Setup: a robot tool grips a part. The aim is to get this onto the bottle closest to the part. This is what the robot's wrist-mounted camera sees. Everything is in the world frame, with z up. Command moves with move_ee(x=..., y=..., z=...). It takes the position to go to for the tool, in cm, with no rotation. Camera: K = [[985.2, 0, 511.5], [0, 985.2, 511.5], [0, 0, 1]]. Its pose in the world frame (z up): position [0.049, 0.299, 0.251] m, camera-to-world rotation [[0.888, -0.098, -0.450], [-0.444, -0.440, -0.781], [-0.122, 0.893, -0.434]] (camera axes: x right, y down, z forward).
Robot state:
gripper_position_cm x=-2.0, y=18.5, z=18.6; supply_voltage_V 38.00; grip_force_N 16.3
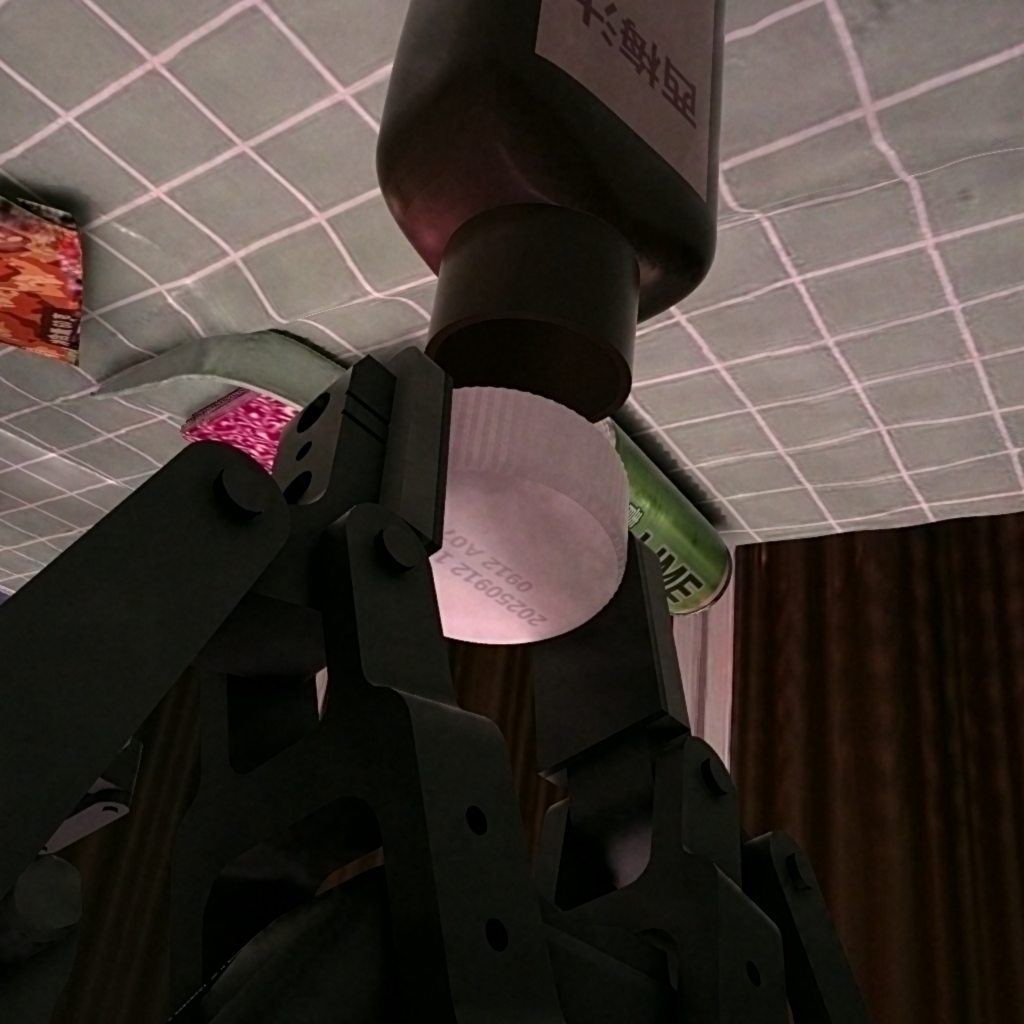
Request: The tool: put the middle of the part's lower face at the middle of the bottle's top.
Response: move_ee(x=-1.8, y=18.4, z=16.5)
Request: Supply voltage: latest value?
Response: 38.00 V
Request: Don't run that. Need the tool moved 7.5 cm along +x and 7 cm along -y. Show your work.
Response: Now at x=-2.0, y=18.5, z=18.6
Move by x=7.5, y=-7.0, z=0.0
x: -2.0 + 7.5 = 5.5
y: 18.5 - 7.0 = 11.5
z: 18.6 + 0.0 = 18.6
Final answer: move_ee(x=5.5, y=11.5, z=18.6)
